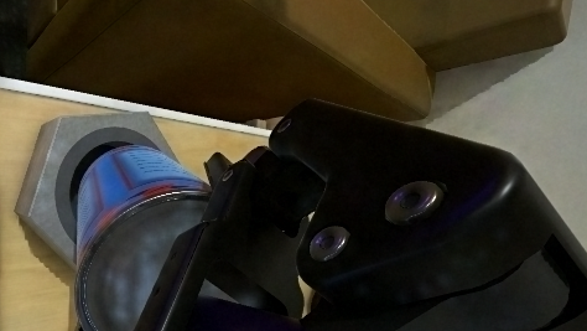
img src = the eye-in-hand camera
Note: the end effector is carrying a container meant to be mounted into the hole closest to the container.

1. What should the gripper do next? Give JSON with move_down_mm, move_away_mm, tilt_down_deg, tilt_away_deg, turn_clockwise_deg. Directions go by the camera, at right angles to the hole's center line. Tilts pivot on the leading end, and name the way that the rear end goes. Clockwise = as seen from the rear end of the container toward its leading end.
{"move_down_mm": -2.6, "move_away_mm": 4.2, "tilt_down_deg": -15, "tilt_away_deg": 20, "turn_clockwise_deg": 0}
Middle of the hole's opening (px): [122, 196]
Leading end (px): [134, 201]
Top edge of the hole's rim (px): [126, 142]
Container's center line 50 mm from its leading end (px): [148, 228]
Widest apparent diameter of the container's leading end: 109 px
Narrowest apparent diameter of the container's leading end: 104 px
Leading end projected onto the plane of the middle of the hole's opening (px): [116, 199]
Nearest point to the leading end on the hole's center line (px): [140, 197]
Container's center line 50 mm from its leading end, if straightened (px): [179, 206]
